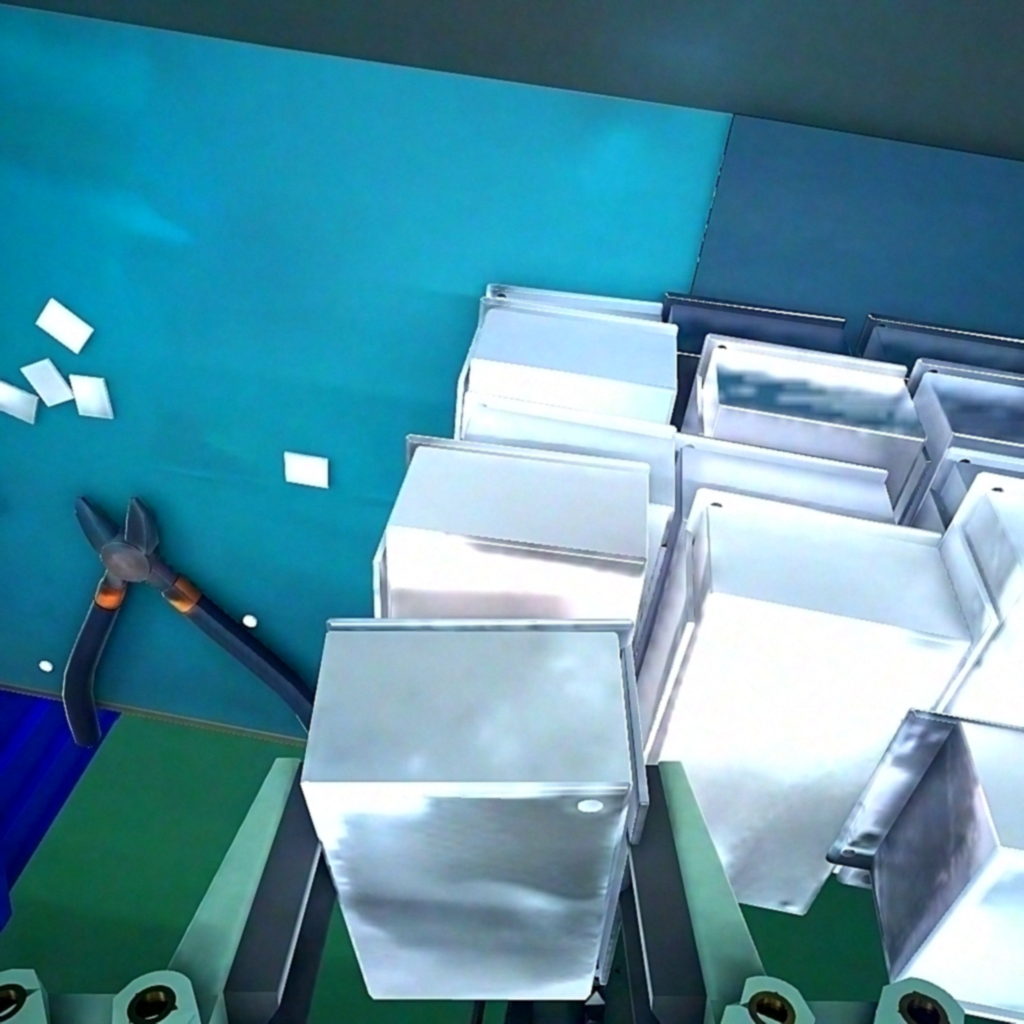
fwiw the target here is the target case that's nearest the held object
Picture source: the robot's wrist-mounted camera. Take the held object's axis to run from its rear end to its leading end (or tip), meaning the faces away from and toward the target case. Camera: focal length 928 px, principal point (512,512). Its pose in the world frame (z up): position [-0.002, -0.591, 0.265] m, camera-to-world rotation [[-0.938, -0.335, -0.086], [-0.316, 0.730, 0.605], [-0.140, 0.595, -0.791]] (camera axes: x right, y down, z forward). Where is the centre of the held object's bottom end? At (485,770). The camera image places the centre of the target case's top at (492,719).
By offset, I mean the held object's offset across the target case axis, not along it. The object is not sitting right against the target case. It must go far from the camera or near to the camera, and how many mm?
Near to the camera, by 2.5 mm.

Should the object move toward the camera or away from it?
toward

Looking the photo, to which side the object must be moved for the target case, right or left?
Left

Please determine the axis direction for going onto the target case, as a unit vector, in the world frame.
[0.00, 0.00, -1.00]

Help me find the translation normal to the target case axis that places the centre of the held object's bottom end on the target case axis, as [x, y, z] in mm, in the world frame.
[1.1, -2.3, 0.0]

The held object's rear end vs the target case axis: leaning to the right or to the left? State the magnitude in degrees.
right, 9 deg

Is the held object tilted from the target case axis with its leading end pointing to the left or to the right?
left

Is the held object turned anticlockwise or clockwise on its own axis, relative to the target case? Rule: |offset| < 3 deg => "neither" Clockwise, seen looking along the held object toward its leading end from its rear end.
neither

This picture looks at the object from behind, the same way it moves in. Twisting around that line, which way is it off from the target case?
Counterclockwise.

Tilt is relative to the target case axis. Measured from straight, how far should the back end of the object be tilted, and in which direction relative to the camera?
8°, toward the camera

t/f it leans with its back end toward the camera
false

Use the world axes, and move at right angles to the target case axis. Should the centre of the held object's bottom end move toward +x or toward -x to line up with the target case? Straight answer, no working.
+x

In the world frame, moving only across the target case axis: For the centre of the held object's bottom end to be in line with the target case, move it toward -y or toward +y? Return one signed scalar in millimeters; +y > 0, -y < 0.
-2.3

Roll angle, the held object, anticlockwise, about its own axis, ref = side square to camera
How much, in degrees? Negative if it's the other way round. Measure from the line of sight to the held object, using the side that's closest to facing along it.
2
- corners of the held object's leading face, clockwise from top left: (325,618), (634,619), (593,873), (383,873)
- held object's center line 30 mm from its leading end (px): (482,912)
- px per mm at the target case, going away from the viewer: 2.9
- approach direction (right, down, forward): [0.14, -0.60, 0.79]
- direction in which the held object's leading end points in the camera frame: [0.00, -0.72, 0.70]
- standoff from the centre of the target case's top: 12.0 mm
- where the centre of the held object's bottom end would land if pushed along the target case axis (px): (494,726)
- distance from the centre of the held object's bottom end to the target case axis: 2.5 mm
